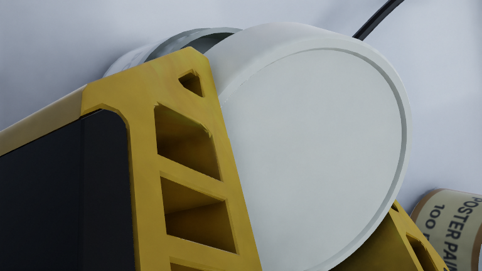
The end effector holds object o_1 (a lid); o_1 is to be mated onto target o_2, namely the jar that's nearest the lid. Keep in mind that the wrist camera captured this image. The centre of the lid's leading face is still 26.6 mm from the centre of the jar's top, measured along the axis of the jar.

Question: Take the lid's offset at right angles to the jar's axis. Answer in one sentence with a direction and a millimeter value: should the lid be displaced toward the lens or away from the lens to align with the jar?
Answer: It should be displaced 3 mm away from the lens.
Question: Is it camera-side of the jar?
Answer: Yes.
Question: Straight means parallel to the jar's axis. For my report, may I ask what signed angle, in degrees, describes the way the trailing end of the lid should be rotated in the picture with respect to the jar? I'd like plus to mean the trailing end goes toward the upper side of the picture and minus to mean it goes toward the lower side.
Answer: +17°
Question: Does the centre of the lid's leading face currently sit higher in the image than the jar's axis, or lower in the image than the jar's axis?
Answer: lower
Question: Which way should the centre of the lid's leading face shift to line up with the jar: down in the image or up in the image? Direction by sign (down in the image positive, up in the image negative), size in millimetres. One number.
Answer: -6
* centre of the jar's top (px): [230, 117]
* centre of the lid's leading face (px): [271, 146]
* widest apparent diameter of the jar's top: 178 px
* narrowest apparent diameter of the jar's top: 158 px
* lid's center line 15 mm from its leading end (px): [308, 173]
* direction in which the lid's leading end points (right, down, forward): [-0.43, -0.34, 0.83]
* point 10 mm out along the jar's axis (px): [248, 117]
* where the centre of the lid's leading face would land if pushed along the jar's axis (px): [218, 138]
